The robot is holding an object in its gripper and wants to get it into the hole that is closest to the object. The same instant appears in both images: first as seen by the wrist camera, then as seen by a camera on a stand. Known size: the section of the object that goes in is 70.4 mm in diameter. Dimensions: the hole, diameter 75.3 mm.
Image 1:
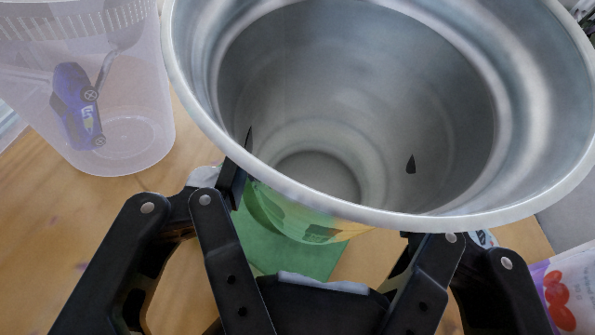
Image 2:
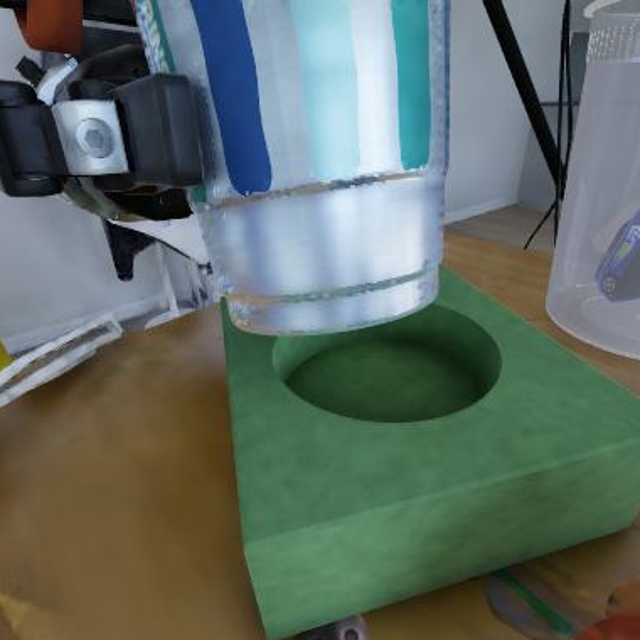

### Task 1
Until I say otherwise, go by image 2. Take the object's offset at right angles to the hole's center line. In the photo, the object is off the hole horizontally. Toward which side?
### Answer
The left side

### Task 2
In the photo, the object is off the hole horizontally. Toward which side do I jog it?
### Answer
The right side

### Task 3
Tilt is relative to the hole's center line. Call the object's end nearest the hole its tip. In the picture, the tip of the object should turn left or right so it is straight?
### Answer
left

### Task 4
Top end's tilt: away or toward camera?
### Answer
away

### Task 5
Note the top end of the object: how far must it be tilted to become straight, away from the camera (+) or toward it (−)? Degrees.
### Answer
-12.6°
